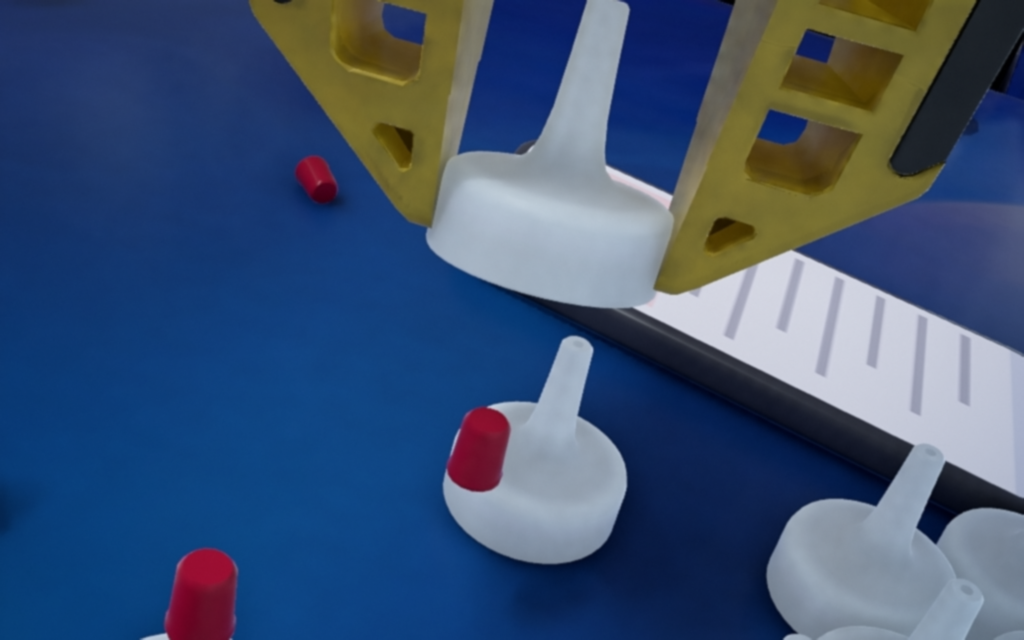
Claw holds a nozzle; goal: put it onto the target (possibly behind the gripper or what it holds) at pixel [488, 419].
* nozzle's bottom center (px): [541, 264]
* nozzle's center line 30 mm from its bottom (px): [597, 46]
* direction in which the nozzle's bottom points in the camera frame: [-0.24, 0.92, 0.30]
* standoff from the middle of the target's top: 27 mm
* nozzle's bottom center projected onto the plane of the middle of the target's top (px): [498, 416]
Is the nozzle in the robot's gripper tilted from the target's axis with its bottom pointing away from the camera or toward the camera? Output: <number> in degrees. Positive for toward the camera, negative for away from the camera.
15.4
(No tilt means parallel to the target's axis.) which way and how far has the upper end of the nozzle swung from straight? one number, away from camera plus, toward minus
+15.4°
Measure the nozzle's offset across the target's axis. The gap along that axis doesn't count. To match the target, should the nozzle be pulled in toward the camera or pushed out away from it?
Pulled in
